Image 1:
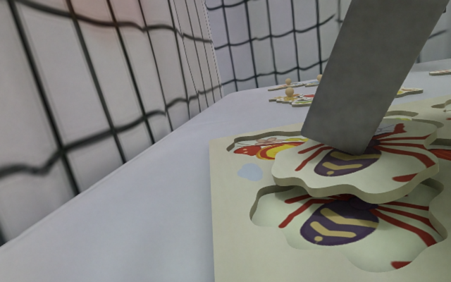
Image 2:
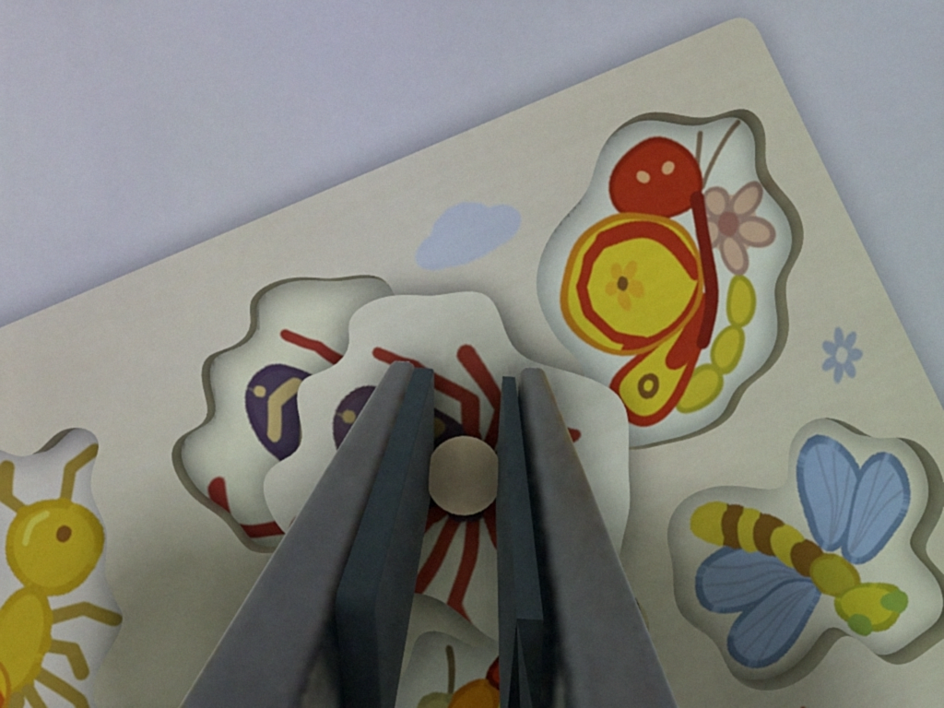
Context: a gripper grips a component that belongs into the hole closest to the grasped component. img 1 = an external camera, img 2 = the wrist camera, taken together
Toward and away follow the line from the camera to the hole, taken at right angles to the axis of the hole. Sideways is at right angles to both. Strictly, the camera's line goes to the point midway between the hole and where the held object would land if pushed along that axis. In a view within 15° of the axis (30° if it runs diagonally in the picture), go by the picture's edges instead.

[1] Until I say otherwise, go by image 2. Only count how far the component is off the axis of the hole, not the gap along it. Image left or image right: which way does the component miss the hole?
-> Image right
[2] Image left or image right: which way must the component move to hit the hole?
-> Image left
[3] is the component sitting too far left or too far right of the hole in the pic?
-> too far right
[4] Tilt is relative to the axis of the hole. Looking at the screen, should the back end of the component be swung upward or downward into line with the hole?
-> downward
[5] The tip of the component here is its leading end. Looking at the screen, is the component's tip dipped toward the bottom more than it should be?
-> Yes
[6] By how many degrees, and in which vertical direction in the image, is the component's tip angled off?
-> 5.9° down
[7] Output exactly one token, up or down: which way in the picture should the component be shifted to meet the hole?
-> up
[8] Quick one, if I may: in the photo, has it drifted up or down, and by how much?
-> Down, 5 mm
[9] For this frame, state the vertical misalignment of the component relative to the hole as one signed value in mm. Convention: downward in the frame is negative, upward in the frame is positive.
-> -5 mm
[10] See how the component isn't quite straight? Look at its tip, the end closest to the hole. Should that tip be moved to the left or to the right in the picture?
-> Left
